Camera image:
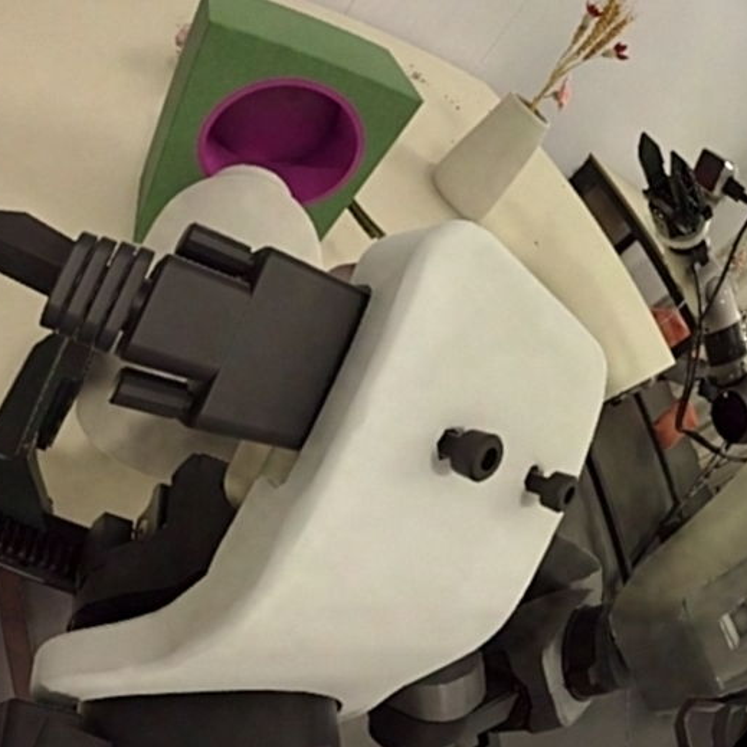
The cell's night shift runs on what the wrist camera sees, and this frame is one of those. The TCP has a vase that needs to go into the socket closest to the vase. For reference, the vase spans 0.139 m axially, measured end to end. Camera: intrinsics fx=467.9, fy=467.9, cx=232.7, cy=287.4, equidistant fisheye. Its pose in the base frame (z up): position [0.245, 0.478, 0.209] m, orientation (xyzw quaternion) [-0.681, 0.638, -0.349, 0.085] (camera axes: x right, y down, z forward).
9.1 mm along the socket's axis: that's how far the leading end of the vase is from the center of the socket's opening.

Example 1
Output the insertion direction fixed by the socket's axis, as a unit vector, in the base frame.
[1.00, 0.00, 0.00]

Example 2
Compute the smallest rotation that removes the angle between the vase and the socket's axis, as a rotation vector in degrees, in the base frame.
[0, -4, 15]

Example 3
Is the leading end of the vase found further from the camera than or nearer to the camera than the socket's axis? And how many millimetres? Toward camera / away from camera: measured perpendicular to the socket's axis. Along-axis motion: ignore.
Further, 22 mm

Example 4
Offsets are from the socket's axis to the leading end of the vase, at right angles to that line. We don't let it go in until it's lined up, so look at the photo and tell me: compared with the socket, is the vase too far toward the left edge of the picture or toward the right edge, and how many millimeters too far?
Toward the left edge, 22 mm

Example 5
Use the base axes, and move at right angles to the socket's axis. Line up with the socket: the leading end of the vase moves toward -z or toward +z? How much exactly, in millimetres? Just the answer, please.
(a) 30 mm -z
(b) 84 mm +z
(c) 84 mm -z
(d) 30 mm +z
d

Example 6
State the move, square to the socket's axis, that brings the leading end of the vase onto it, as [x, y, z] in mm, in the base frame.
[0.0, -6.9, 30.4]

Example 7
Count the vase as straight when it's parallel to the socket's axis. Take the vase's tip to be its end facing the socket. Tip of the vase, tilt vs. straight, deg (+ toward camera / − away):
-10.9°

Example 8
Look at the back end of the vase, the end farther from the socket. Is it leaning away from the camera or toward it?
Toward it

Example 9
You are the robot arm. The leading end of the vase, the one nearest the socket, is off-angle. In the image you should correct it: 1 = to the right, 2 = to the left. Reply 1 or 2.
2
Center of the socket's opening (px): [282, 151]
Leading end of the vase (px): [247, 202]
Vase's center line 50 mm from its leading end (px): [232, 267]
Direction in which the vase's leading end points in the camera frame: [0.16, -0.70, 0.69]
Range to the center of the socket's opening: 23.5 cm
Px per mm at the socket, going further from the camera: 1.6
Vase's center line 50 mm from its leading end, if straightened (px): [256, 279]
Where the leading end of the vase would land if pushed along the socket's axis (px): [246, 190]
